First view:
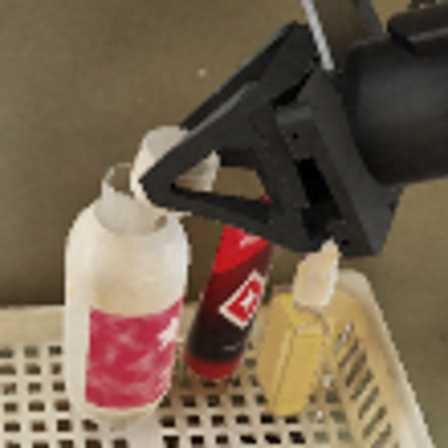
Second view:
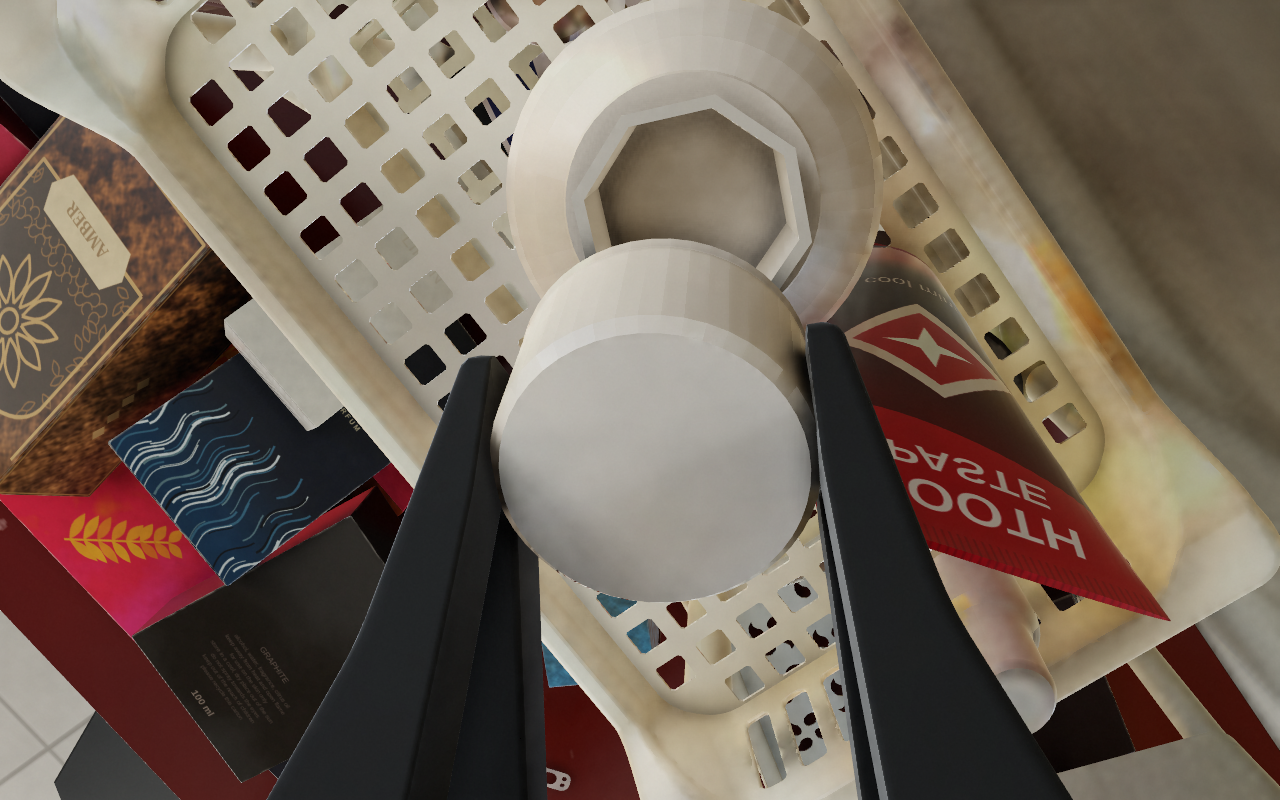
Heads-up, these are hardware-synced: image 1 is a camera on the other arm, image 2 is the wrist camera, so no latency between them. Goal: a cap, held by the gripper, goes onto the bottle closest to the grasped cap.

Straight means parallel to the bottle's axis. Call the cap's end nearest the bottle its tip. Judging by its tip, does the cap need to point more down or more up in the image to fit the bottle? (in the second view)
down
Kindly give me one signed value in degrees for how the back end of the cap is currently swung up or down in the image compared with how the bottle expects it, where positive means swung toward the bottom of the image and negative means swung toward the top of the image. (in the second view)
+11°
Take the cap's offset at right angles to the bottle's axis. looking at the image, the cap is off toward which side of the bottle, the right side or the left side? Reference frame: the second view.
the left side
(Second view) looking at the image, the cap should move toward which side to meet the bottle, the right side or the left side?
the right side
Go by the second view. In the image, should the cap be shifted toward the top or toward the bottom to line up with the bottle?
Toward the top
